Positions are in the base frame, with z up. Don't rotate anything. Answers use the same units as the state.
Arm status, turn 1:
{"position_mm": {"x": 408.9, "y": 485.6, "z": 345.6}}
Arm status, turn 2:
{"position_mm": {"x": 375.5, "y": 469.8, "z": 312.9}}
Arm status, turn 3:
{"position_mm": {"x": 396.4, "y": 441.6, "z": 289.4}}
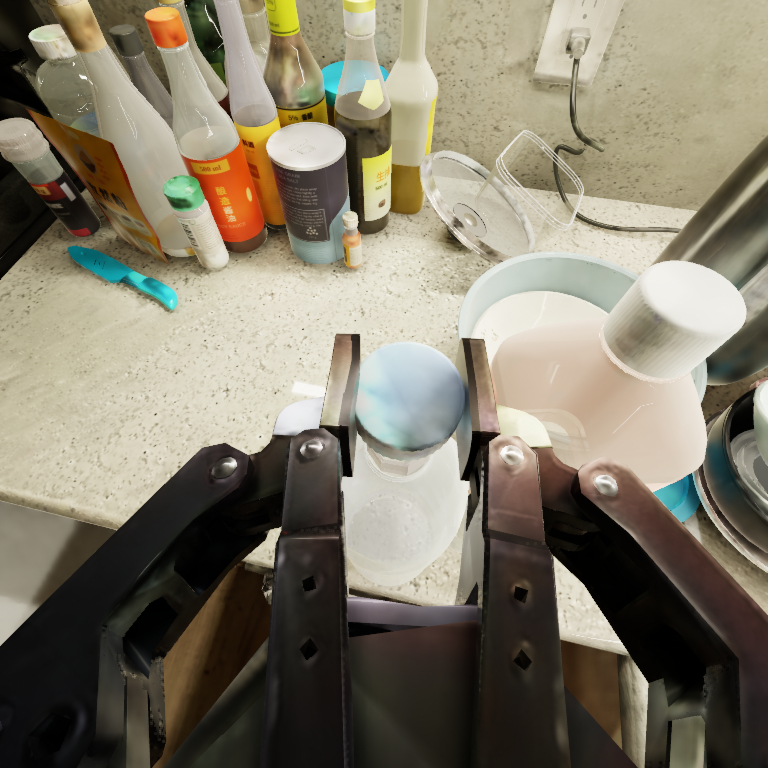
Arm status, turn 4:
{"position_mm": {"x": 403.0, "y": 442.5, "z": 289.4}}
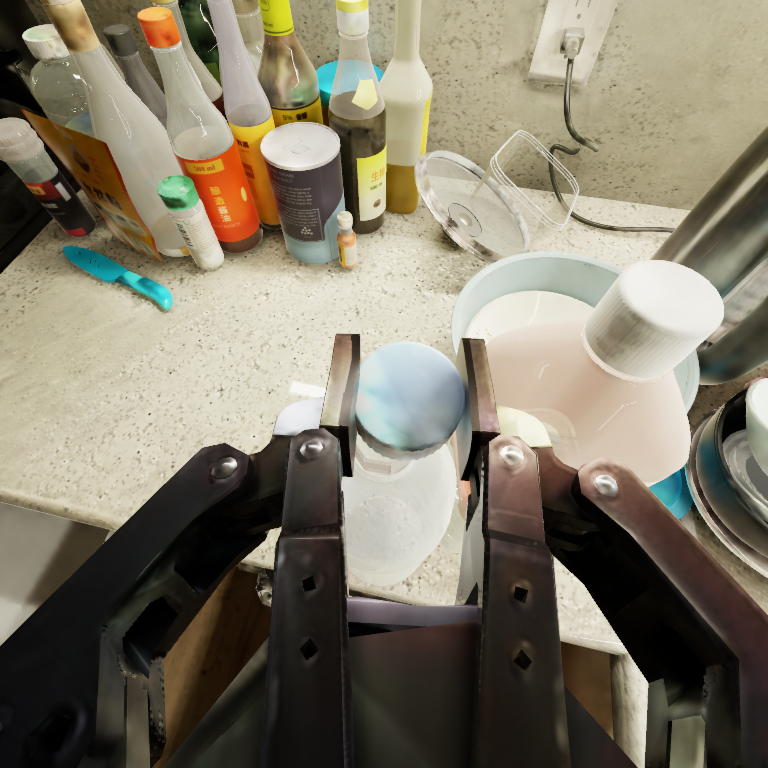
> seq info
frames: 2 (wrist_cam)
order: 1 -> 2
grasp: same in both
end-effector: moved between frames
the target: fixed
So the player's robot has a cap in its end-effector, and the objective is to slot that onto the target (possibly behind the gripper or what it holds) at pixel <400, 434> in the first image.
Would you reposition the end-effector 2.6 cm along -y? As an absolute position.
{"x": 403.0, "y": 416.5, "z": 289.4}
